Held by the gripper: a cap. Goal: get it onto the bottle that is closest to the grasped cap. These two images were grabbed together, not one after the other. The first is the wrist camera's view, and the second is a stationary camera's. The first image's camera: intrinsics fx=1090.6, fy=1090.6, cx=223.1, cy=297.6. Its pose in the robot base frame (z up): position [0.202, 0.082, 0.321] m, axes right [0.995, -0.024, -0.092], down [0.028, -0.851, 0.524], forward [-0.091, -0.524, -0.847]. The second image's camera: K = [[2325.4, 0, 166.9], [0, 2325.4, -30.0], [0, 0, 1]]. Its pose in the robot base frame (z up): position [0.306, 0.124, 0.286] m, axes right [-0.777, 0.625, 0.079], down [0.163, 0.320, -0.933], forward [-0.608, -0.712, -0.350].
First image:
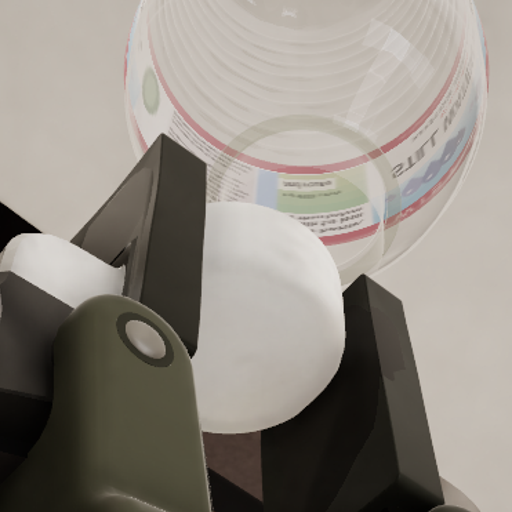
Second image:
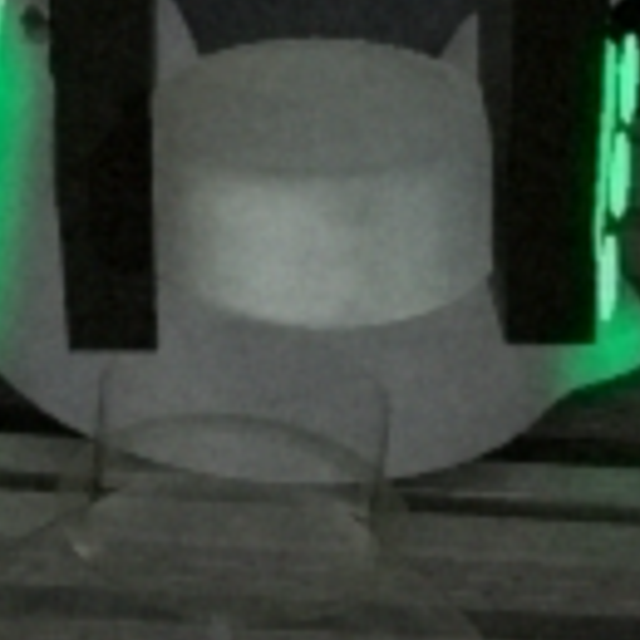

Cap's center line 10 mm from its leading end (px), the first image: (228, 344)
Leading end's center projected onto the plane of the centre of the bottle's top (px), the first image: (235, 258)
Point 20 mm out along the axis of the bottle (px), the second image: (270, 157)
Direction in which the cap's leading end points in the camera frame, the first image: [0.01, -0.56, 0.83]
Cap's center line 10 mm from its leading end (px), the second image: (319, 122)
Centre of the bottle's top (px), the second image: (245, 394)
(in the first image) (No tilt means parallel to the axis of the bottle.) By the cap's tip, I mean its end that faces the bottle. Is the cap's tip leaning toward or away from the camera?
It's leaning toward the camera.
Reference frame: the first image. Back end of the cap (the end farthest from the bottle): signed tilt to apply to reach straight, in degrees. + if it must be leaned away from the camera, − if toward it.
-2°
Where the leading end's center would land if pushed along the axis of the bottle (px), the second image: (305, 350)
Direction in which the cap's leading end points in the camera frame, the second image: [0.02, 0.93, 0.37]
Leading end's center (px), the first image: (229, 297)
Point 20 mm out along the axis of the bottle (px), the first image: (293, 325)
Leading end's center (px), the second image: (318, 238)
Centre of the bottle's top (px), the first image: (299, 243)
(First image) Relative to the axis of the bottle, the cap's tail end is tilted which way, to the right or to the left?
Right
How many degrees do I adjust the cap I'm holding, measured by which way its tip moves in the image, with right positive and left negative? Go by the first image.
5°
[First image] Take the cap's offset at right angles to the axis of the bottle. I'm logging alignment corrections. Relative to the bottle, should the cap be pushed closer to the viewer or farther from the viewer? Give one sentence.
It should be pushed closer to the viewer.
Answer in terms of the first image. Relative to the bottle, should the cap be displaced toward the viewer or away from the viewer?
Toward the viewer
